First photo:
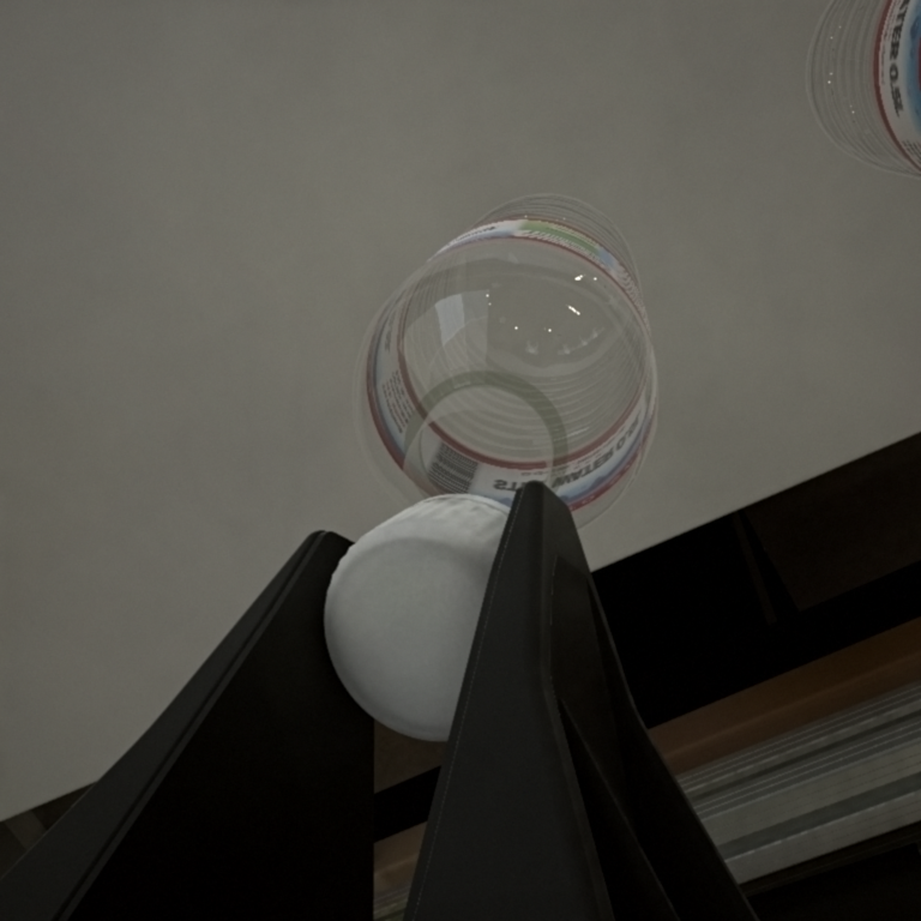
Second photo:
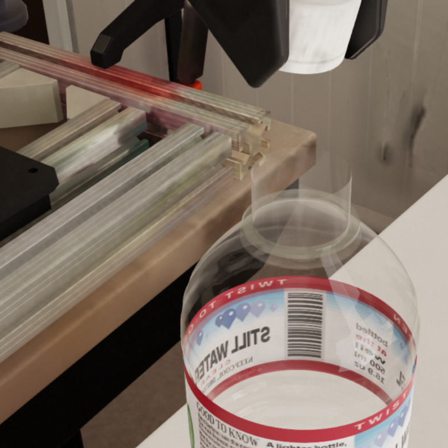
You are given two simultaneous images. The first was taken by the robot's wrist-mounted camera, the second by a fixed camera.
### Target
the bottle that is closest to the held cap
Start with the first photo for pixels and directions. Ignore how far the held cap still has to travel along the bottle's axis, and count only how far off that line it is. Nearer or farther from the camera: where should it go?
nearer
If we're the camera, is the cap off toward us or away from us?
away from us
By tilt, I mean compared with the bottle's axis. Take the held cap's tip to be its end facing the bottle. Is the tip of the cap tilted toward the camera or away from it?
away
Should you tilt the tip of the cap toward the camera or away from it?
toward
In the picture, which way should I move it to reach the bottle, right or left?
left
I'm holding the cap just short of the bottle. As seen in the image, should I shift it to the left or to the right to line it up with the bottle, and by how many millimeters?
To the left, 3.6 mm
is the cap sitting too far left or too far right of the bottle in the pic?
too far right
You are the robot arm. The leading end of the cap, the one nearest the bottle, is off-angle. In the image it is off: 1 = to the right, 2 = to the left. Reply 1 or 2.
1
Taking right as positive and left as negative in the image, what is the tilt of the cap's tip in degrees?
13°
